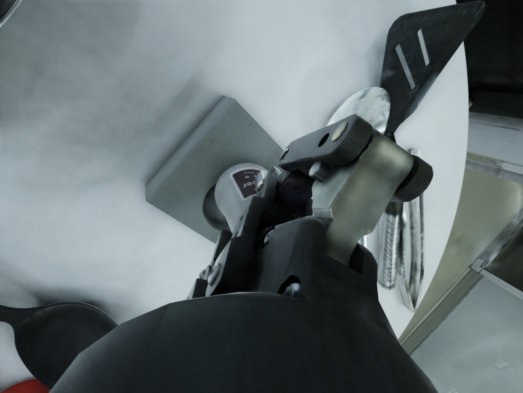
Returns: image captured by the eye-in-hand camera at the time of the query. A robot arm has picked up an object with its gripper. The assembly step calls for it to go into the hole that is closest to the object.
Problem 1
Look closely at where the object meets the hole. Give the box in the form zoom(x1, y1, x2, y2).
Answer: zoom(150, 90, 300, 240)
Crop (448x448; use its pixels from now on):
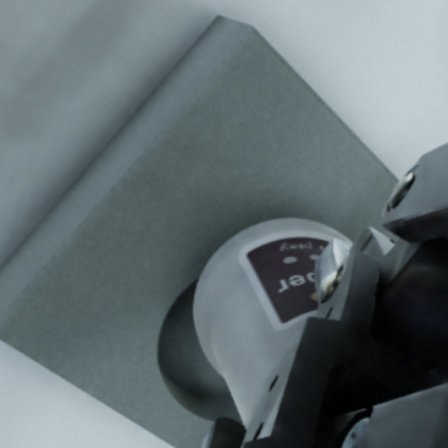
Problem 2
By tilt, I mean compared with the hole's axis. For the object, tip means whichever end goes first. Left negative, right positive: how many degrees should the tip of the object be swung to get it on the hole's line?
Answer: -5.9°
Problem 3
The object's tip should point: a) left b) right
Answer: a
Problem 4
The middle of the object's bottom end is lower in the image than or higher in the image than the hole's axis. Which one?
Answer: Higher
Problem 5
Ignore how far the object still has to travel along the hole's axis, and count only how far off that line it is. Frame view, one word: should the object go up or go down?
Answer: down
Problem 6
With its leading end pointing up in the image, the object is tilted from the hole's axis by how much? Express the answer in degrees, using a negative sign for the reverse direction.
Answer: 2.5
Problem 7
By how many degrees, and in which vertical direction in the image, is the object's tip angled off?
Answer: 2.5° up
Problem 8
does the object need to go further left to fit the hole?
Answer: yes
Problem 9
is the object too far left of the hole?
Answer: no
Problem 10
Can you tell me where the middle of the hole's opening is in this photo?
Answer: [247, 345]
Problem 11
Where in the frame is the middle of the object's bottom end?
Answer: [284, 303]
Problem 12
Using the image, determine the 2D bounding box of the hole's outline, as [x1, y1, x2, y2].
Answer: [157, 260, 330, 423]
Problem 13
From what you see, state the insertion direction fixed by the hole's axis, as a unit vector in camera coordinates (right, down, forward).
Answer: [-0.36, -0.39, 0.85]
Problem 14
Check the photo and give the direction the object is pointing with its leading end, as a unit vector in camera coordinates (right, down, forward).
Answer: [-0.26, -0.44, 0.86]
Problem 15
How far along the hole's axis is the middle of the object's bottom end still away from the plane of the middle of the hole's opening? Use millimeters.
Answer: 10 mm
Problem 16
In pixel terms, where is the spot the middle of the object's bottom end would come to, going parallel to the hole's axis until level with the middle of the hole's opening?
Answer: [272, 289]
